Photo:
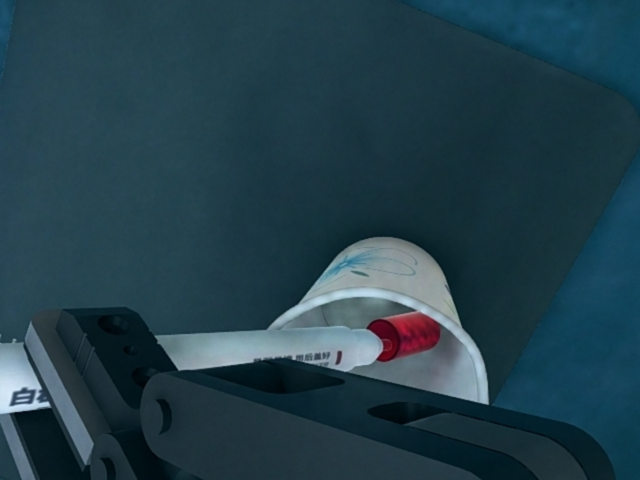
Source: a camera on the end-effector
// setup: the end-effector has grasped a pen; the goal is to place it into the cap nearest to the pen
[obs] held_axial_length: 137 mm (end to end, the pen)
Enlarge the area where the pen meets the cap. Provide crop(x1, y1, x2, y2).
crop(320, 270, 460, 410)
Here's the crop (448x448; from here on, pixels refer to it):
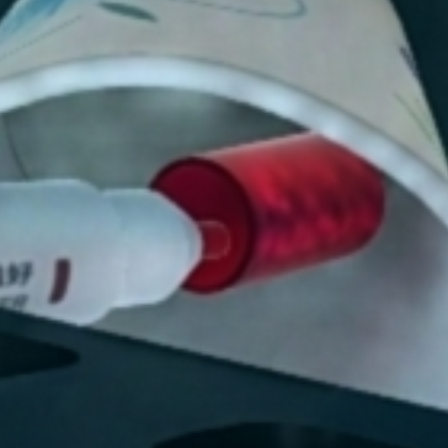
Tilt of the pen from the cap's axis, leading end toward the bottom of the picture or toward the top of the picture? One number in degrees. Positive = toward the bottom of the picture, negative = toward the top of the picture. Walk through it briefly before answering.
Leading end at (221, 239)
30 mm back along its center line: (33, 255)
If it were straight, that would be at (57, 281)
The difference has a component of 31.1 px toward the top of the picture
At about 10.33 px/mm, that's 31.1 / 10.33 = 3.0 mm
Its tail end leans asin(3.0 / 30) = 6° that way, so its leading end points toward the bottom of the picture
Final answer: 6
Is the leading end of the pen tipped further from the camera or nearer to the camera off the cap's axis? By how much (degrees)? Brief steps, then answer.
If it were straight, the pen would be seen about 34° from end-on
It's seen about 38° from end-on
Its tail end leans 38 - 34 = 4° further from the camera, so its leading end points nearer to the camera
Final answer: Nearer, 4 degrees
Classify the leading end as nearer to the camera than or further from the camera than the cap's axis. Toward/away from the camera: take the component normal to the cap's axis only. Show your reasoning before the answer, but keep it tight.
Leading end at (221, 239), cap at (196, 225)
Gap along the axis ≈ 4.3 mm
Pushed straight in, it lands at (242, 233)
Its miss has a component of 42.3 px nearer to the camera
Scale that way ≈ 7.41 px/mm
Offset = 42.3 / 7.41 = 5.7 mm
Final answer: Nearer
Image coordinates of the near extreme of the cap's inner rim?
(245, 213)
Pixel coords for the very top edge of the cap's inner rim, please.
(181, 167)
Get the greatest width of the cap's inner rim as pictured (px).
121 px
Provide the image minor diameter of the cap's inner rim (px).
99 px
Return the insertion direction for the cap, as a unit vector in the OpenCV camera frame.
[0.63, 0.00, 0.78]
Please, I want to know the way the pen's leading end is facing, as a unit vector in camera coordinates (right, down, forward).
[0.70, 0.07, 0.71]
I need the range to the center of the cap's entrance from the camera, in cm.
22.4 cm
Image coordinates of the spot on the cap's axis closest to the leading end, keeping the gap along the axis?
(175, 230)
